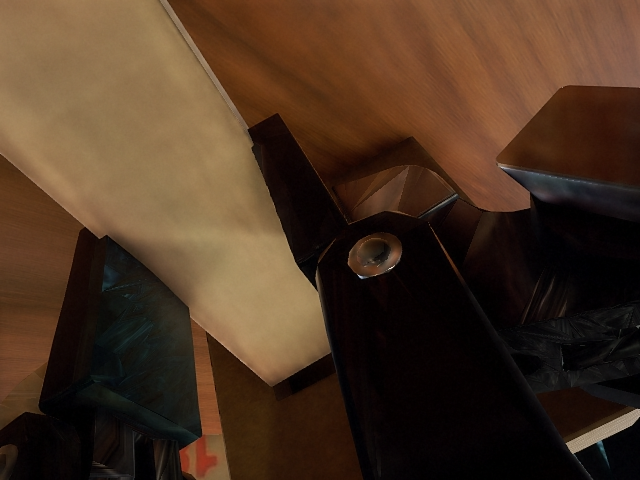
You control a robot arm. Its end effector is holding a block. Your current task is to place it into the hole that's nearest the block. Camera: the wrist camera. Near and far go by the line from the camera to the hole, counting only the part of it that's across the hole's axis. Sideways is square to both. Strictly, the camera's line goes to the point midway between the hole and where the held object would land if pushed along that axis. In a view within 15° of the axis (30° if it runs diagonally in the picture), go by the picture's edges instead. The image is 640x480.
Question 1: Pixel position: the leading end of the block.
[314, 336]
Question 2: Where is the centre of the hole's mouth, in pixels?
[322, 343]
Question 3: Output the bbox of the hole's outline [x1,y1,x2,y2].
[261, 289, 392, 402]
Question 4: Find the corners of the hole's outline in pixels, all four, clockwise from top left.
[261, 343], [364, 289], [392, 343], [277, 402]
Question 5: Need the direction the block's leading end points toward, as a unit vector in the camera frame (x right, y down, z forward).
[0.43, 0.65, 0.63]
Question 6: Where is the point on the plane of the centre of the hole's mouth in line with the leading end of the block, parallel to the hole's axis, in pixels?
[317, 339]
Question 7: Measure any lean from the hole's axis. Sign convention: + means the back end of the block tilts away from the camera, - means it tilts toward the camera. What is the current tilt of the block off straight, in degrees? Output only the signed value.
+9
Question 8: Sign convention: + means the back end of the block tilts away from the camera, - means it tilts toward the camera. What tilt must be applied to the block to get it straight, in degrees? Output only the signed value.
-9
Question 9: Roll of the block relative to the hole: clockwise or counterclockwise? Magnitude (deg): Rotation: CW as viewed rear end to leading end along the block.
Counterclockwise, 3 deg
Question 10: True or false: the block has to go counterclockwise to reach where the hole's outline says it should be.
False.
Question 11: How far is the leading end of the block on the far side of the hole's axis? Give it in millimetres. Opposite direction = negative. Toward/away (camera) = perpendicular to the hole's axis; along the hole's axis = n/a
2
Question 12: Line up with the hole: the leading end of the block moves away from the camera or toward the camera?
Toward
